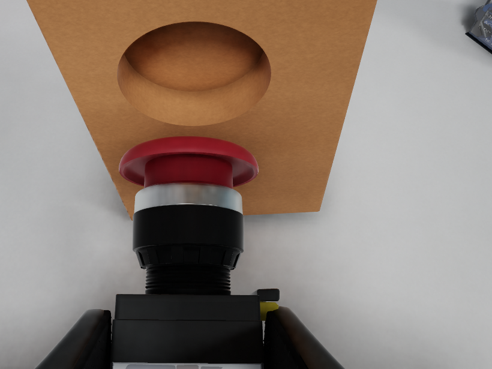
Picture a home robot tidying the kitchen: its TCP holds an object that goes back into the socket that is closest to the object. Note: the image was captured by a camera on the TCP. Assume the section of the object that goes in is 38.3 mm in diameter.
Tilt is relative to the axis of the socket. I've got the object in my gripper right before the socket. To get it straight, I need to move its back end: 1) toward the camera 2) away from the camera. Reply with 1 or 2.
1

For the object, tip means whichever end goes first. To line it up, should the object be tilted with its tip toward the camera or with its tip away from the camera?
Tilt it 14° with its tip away from the camera.

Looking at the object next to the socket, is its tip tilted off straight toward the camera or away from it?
Its tip is tilted off toward the camera.

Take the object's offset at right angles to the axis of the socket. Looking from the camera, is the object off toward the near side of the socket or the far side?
Far side

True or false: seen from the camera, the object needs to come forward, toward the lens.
True

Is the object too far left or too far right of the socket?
left

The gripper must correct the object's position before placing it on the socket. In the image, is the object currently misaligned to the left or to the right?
To the left
